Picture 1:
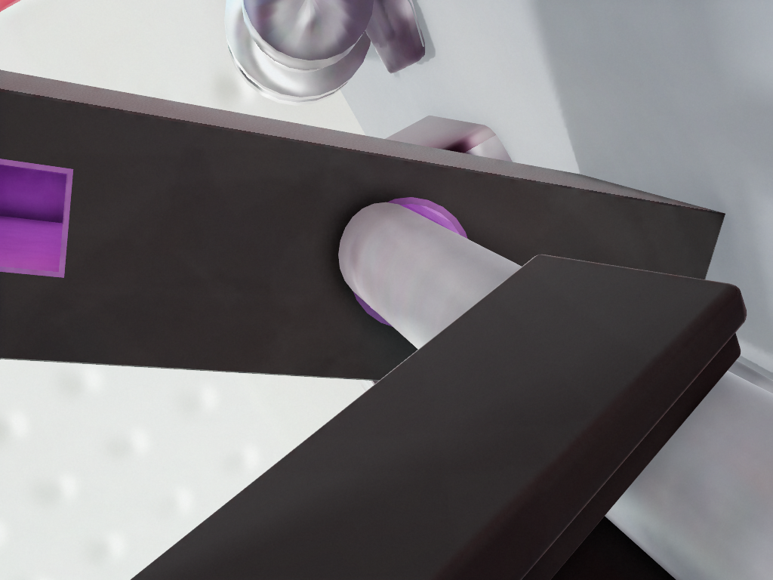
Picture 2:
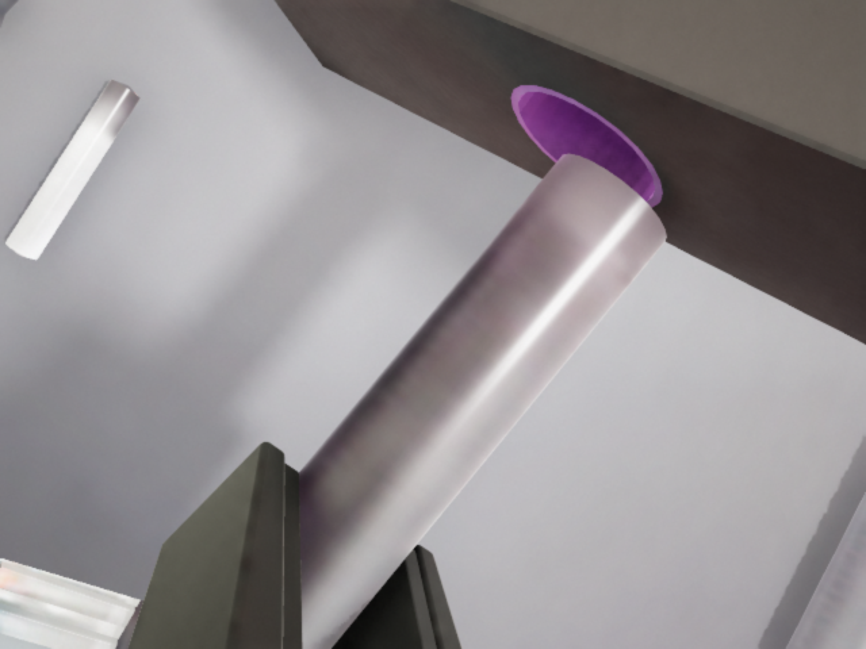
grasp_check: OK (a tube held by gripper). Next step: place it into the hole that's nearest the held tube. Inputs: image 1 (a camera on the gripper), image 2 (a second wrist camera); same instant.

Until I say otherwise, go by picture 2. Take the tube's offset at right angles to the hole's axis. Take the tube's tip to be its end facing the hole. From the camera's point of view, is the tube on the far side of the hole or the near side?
The near side
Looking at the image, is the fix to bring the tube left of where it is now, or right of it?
The fix is to bring it left.
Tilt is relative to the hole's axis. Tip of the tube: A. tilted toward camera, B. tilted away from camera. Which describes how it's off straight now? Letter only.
A
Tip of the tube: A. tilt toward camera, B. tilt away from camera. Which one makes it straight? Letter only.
B
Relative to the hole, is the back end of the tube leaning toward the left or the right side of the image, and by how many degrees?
Toward the left side, 4 degrees
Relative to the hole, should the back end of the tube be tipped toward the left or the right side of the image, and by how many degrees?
Toward the right side, 4 degrees
